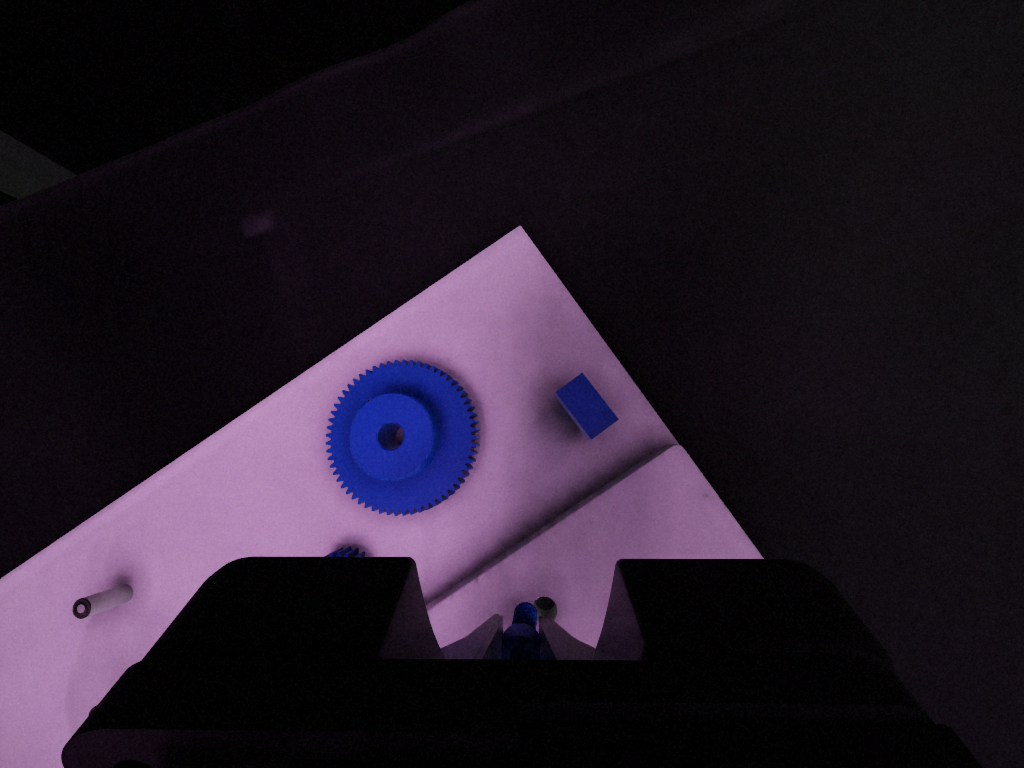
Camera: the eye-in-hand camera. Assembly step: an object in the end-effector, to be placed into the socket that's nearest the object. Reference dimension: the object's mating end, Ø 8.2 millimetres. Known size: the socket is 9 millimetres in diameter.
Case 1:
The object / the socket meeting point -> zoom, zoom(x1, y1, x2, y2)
zoom(470, 570, 570, 670)
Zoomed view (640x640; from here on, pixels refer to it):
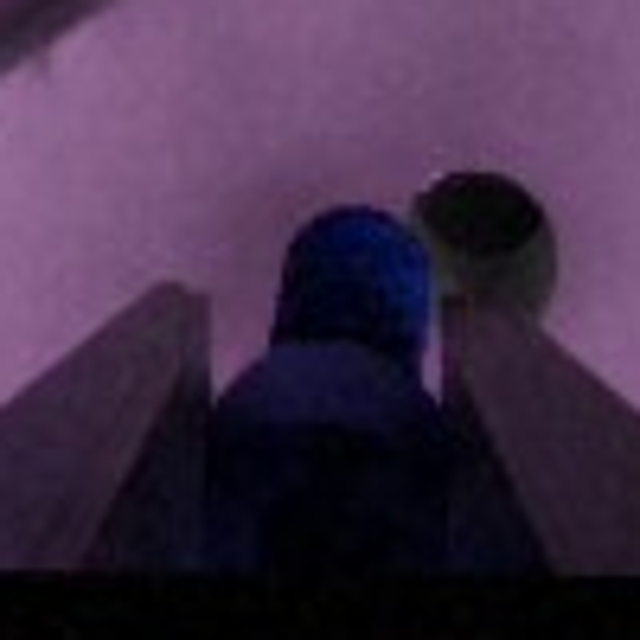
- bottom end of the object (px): (357, 277)
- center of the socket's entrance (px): (476, 256)
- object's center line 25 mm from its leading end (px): (318, 527)
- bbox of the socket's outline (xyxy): [396, 173, 555, 340]
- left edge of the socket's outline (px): (396, 241)
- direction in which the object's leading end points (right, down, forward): [0.10, 0.03, 0.99]
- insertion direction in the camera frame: [0.10, 0.13, 0.99]
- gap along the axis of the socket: 7 mm
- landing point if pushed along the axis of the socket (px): (365, 233)
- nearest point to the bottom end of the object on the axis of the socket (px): (472, 301)

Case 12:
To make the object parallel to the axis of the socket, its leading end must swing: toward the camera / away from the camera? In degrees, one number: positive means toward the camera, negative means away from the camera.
-6

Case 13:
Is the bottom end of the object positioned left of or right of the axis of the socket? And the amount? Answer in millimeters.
left, 6 mm

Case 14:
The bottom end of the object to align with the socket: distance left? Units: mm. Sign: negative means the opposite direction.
-6

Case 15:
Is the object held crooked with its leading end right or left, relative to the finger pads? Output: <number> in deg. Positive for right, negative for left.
5
